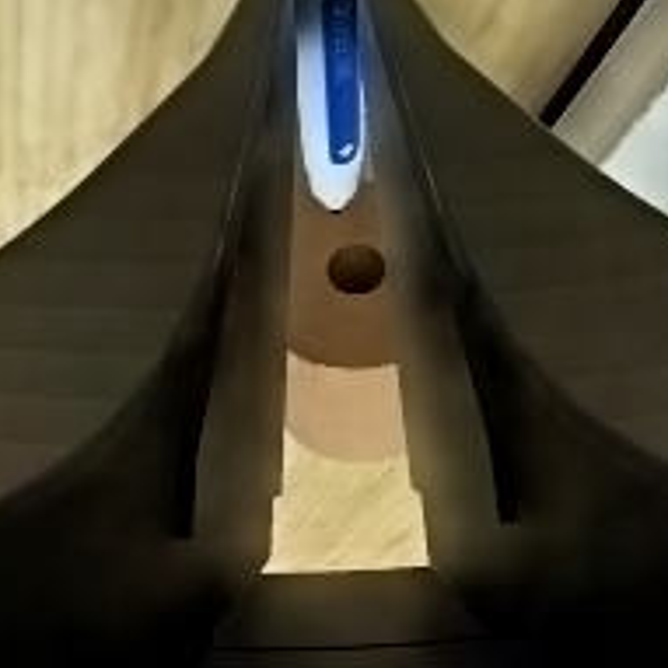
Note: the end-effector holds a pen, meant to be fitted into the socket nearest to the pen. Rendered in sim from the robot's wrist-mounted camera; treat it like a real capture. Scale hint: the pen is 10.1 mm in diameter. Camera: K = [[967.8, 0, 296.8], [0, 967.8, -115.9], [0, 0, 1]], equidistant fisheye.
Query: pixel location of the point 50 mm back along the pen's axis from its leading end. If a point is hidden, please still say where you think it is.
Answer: (329, 73)
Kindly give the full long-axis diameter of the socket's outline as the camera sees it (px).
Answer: 60 px
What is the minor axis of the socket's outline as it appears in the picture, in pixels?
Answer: 50 px
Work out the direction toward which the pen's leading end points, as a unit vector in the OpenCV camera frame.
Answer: [0.05, 0.69, 0.72]
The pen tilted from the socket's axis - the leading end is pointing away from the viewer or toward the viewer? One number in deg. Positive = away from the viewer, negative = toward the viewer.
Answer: +10
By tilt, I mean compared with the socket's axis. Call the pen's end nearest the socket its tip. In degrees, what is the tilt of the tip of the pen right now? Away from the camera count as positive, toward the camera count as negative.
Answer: +10°
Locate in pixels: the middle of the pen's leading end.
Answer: (335, 211)
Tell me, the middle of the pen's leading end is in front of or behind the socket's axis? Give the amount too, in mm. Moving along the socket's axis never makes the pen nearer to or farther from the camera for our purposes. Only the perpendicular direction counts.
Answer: behind, 9.5 mm
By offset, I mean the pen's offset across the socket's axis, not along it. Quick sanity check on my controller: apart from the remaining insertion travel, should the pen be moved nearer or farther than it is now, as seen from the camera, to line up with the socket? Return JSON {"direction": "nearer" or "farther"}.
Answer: {"direction": "nearer"}
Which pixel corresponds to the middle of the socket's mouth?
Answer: (356, 269)
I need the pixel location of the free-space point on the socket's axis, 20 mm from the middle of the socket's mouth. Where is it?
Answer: (353, 212)
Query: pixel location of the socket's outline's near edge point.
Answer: (358, 294)
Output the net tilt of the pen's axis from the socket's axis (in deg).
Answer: 10°
